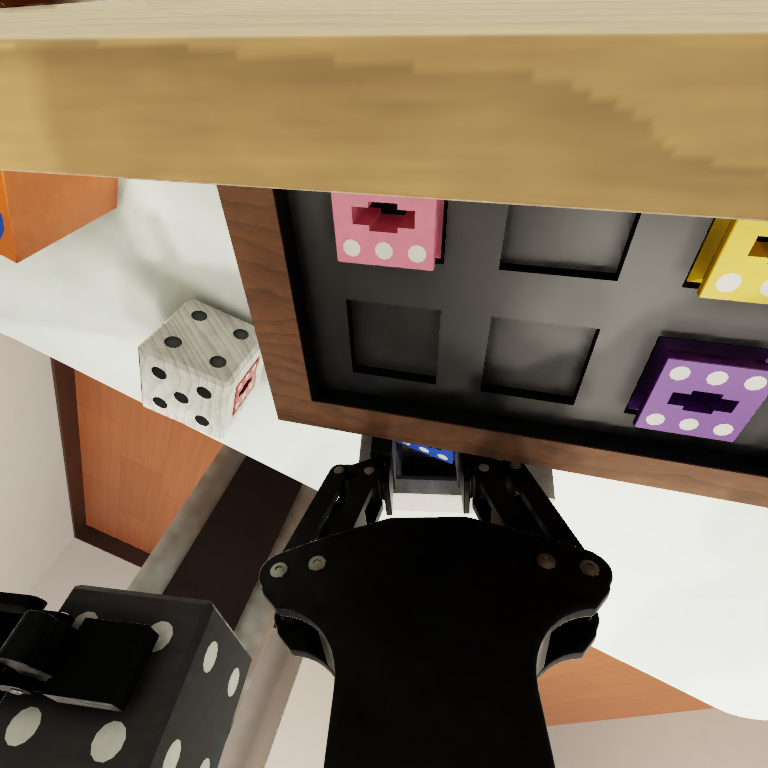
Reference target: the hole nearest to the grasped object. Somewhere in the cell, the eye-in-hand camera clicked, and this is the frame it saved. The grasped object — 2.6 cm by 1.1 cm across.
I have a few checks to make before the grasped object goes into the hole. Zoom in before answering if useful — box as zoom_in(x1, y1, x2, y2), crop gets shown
zoom_in(370, 390, 490, 510)
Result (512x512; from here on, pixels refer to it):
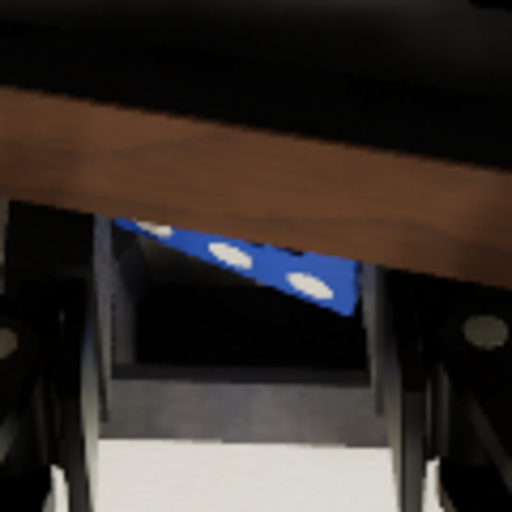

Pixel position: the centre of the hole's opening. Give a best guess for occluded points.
(253, 301)

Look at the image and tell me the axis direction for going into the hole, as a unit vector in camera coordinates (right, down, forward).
[0.16, 0.45, 0.88]

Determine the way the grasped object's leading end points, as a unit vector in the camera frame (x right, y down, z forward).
[0.09, 0.50, 0.86]

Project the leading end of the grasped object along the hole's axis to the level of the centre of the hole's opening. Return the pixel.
(253, 238)

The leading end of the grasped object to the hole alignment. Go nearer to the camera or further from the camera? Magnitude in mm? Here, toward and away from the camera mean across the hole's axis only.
6.5 mm nearer

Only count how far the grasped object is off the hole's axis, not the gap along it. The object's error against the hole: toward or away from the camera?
Away

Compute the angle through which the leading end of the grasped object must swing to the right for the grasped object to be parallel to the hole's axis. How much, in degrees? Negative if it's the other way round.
+4

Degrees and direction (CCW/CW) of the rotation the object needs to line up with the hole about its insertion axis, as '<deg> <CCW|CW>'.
20 CCW

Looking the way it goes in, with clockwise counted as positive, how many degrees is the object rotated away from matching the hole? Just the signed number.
+20
